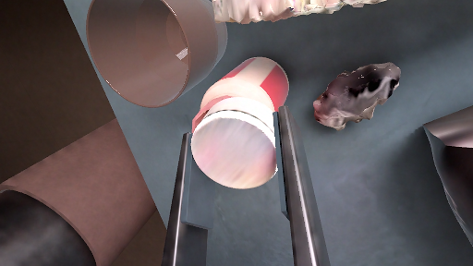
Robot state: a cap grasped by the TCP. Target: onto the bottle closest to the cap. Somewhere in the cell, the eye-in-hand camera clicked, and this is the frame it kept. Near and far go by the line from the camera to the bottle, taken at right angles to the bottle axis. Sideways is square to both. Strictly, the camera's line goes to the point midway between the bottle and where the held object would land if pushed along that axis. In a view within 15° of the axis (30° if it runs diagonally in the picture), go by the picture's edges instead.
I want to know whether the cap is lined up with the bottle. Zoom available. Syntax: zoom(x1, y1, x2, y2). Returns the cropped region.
zoom(130, 0, 350, 220)
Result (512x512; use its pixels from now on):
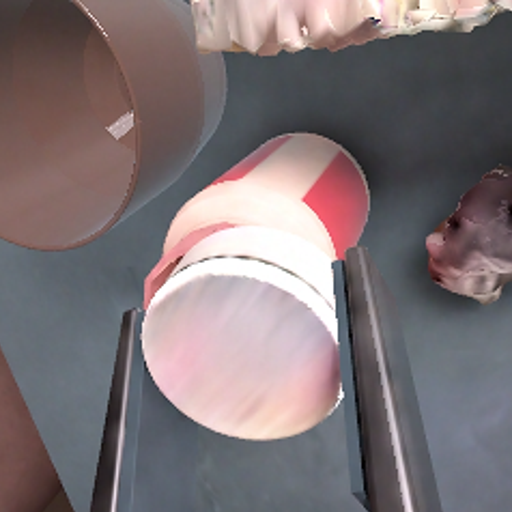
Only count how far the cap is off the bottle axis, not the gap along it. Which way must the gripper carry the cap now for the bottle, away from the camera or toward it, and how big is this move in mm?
Away from the camera, 11 mm.
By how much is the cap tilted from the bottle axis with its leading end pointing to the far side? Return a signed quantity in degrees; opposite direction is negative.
0
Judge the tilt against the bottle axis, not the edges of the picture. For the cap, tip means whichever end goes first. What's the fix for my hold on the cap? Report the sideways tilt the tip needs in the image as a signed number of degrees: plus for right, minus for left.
6°
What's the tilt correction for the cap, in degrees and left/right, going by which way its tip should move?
6° right
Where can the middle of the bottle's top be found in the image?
(211, 316)
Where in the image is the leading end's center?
(261, 311)
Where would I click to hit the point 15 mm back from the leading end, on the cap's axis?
(245, 351)
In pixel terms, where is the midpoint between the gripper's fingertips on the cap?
(256, 307)
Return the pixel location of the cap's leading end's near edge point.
(314, 242)
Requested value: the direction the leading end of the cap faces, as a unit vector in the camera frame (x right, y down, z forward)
[0.23, -0.52, 0.82]
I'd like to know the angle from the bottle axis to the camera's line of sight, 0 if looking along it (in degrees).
36 deg
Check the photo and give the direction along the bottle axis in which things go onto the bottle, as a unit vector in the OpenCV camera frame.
[0.32, -0.46, 0.83]
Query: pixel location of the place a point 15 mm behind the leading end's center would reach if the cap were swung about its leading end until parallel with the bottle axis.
(238, 346)
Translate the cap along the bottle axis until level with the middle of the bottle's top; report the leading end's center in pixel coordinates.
(265, 305)
